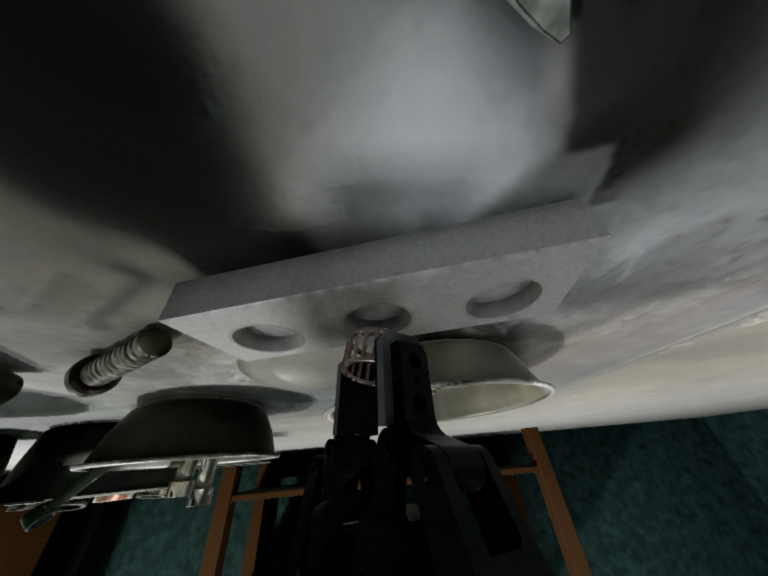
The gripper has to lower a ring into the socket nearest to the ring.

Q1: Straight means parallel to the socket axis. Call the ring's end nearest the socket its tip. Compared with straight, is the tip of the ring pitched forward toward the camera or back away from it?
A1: The tip is pitched back away from the camera.
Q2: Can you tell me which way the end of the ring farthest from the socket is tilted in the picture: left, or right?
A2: Left
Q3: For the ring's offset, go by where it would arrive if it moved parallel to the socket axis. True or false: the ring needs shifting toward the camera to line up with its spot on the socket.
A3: True
